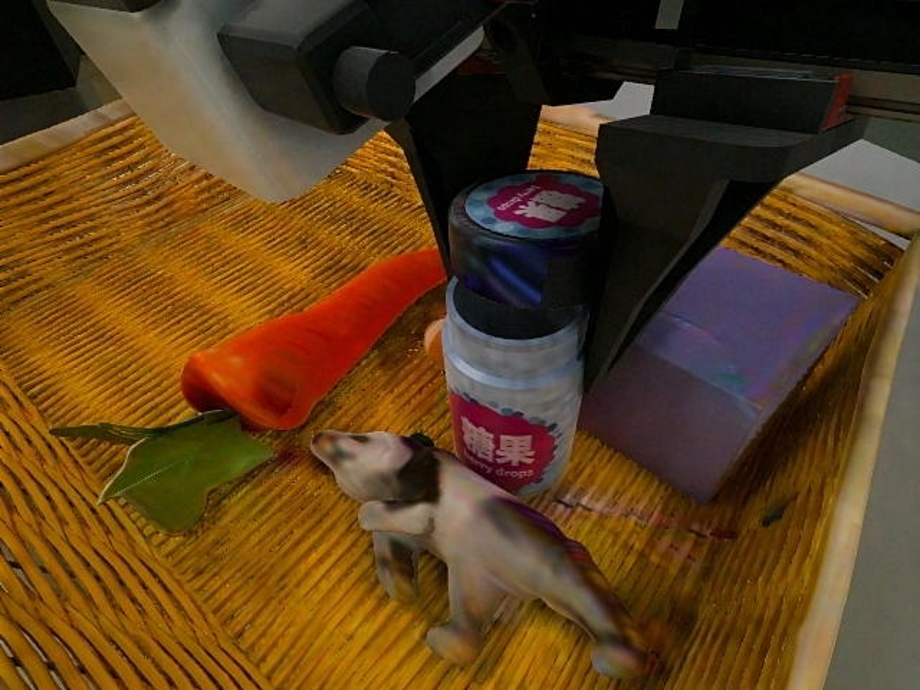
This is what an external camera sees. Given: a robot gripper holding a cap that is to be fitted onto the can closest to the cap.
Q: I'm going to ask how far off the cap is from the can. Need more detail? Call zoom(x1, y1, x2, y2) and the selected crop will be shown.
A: zoom(400, 150, 680, 430)
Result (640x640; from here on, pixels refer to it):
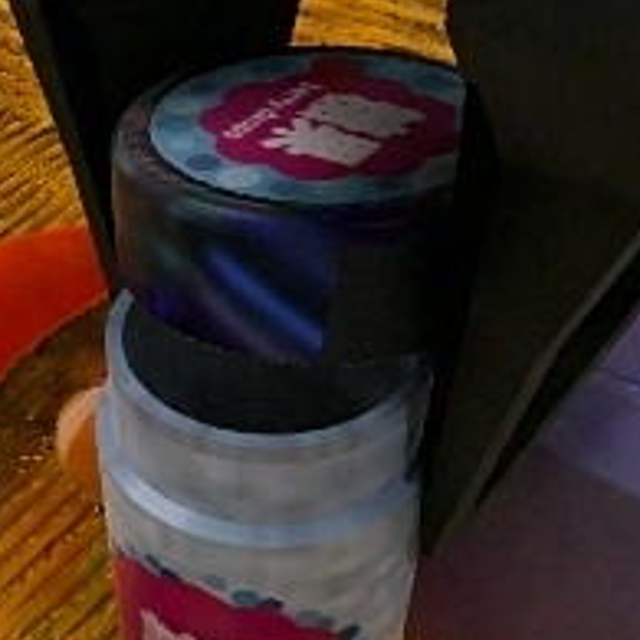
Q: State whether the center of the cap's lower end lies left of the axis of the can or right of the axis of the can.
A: right
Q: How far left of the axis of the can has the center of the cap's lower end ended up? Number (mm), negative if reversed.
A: -5.3
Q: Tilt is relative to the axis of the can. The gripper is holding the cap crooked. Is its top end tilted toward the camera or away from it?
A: away
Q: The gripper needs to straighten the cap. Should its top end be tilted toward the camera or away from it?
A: toward
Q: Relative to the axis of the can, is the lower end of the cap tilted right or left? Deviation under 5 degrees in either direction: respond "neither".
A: neither
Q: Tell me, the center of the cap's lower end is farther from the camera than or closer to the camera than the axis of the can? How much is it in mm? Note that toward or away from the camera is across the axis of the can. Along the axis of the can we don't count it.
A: farther, 9.9 mm
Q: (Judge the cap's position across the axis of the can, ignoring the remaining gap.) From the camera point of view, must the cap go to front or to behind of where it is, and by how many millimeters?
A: To front, 9.9 mm
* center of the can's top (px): [268, 330]
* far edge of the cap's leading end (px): [318, 161]
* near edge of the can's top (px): [260, 449]
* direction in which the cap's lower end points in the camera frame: [0.05, 0.77, 0.63]
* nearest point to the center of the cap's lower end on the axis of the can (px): [269, 300]
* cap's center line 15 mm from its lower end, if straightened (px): [323, 145]
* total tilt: 6 degrees
